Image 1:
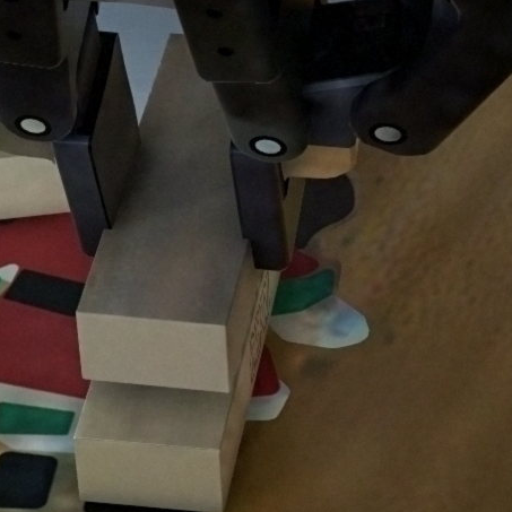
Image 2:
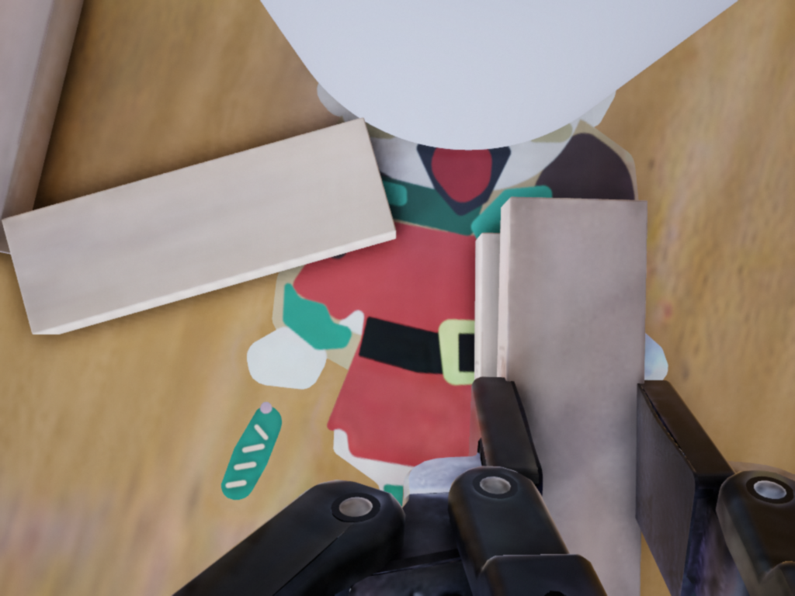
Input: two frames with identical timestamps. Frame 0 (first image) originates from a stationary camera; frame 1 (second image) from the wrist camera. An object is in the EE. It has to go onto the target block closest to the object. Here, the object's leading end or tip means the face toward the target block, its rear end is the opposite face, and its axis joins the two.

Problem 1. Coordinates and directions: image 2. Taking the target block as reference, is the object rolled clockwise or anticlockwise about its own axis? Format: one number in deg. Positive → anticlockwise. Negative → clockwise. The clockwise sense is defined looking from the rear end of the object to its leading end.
-1
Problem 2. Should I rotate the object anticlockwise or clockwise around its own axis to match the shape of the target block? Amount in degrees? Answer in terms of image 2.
1° anticlockwise
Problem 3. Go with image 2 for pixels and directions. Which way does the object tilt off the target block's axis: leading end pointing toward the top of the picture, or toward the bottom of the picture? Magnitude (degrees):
1° up
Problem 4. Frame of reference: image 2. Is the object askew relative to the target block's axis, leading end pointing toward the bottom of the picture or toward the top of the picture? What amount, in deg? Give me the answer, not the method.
1° up
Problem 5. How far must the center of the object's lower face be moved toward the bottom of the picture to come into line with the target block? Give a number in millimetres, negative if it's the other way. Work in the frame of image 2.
3.2
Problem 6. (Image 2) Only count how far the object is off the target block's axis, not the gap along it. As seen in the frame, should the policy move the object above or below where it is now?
Below
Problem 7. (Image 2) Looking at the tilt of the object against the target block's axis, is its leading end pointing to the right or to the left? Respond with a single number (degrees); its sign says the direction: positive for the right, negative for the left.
0
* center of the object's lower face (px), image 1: (199,235)
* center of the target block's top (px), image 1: (187,294)
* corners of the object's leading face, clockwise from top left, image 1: (173,96), (304,106), (229,394), (81,380)
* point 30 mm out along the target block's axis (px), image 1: (178,154)
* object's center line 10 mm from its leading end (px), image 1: (197,189)
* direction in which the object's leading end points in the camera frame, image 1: [0.05, 0.77, 0.64]
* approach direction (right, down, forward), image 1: [0.05, 0.78, 0.63]
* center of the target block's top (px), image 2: (540,422)
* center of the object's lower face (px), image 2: (559,410)
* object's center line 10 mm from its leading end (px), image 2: (570,416)
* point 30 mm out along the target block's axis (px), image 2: (567,439)
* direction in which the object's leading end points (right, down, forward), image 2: [0.00, 0.02, 1.00]
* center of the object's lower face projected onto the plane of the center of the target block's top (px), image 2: (550,406)
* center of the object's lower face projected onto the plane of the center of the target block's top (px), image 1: (202,283)
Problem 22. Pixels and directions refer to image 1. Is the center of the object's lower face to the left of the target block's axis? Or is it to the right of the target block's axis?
right
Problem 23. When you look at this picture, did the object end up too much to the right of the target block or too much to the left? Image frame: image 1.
right
